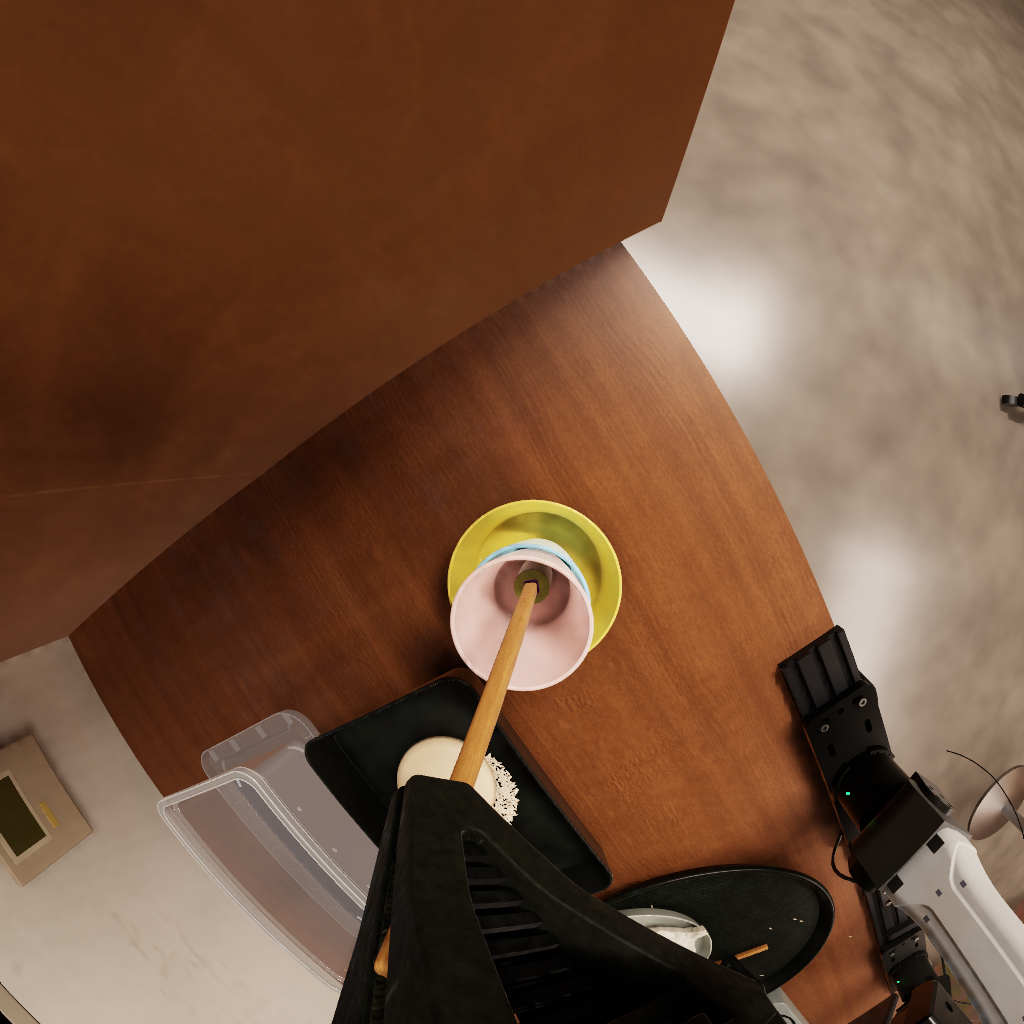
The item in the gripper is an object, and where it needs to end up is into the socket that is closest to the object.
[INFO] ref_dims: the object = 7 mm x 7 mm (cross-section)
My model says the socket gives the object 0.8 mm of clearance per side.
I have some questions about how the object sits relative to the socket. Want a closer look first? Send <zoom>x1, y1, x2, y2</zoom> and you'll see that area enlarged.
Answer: <zoom>490, 510, 590, 610</zoom>
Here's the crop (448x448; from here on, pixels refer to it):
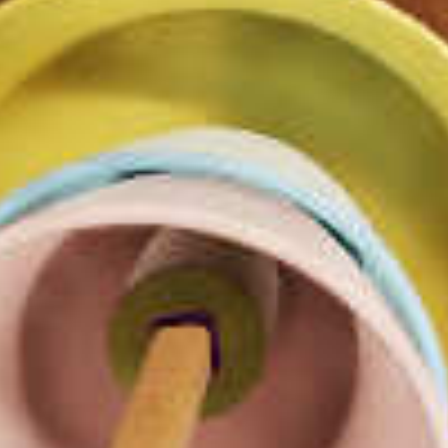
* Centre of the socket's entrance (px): [186, 346]
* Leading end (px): [183, 351]
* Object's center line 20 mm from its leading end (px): [168, 394]
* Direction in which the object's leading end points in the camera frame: [0.12, -0.11, 0.99]
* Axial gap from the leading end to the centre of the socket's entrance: 20.3 mm
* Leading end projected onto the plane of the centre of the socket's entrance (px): [196, 313]
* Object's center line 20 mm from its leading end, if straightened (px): [168, 394]
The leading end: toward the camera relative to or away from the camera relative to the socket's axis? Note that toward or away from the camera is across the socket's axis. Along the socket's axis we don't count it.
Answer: Toward
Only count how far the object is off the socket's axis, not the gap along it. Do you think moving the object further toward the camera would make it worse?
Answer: Yes
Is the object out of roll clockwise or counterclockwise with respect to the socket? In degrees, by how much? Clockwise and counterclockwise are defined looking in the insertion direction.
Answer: Clockwise, 5 degrees
